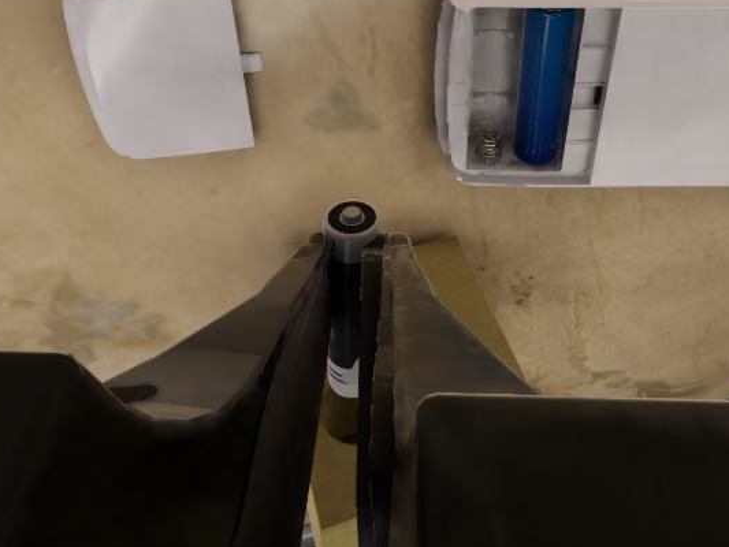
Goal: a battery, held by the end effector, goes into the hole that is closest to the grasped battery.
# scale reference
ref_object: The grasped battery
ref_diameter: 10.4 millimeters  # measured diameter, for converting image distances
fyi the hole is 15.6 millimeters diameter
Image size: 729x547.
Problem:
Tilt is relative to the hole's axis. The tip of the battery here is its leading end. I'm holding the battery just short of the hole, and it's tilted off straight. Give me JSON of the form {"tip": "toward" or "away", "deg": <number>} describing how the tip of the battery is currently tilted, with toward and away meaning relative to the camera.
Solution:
{"tip": "toward", "deg": 8}
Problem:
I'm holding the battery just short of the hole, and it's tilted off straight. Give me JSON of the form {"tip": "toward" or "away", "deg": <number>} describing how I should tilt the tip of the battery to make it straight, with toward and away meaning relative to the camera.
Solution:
{"tip": "away", "deg": 8}
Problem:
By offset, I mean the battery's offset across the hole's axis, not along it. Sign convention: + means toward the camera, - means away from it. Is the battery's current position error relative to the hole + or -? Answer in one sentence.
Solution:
The error is +.
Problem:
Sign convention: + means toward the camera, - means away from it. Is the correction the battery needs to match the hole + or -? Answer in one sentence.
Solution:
The correction is -.
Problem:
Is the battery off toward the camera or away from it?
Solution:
toward
